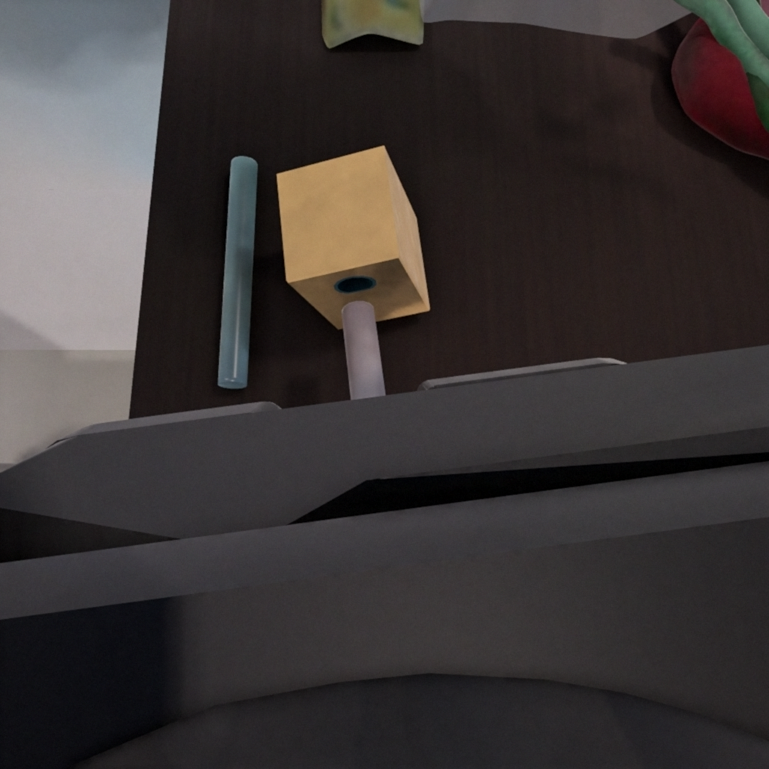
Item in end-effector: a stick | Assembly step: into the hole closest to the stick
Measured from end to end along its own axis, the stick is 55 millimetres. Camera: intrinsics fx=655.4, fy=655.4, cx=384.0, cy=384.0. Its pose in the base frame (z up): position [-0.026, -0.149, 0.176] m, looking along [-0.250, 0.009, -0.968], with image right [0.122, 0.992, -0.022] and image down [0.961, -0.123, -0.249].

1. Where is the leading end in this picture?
[357, 310]
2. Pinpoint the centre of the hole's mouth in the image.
[355, 285]
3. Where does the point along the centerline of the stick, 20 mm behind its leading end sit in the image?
[366, 384]
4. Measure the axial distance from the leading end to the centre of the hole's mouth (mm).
7.2 mm
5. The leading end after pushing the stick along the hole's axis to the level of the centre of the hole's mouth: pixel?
[354, 282]
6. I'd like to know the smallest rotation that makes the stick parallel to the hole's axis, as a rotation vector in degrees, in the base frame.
[0, 14, 0]
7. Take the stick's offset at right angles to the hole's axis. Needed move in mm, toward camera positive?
-1.6 mm
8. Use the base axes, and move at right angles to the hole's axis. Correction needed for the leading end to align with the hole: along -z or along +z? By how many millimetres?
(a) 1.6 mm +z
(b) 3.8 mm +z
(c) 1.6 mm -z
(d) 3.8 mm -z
c
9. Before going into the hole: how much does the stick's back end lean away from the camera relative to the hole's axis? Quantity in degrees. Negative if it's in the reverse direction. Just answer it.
-14
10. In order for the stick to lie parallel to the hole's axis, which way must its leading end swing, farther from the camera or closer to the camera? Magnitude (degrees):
closer, 14°
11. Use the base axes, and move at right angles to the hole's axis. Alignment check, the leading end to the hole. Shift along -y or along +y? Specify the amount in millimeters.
+y, 0.1 mm
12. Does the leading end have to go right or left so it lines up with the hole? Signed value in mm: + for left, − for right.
-0.1
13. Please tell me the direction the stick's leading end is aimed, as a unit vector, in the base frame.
[-0.97, -0.01, -0.25]
